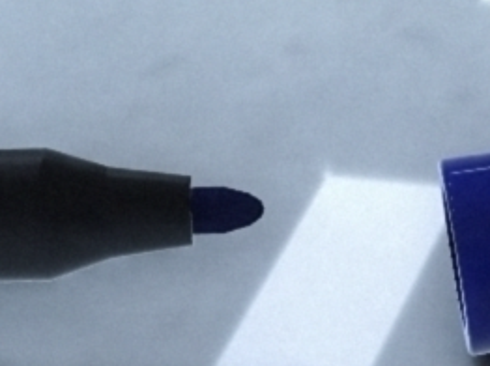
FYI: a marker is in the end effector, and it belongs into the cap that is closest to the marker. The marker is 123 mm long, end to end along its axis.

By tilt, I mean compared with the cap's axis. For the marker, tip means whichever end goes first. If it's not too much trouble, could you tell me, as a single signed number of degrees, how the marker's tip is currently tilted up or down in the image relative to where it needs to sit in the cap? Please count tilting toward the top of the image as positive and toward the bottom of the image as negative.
-7.9°
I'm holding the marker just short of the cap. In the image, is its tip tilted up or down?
Down
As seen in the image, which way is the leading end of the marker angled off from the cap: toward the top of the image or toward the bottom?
bottom
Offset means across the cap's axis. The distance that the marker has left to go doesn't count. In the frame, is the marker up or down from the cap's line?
It's up from the line in the frame.
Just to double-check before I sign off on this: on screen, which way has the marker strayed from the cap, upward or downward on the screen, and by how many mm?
Upward, 7.5 mm
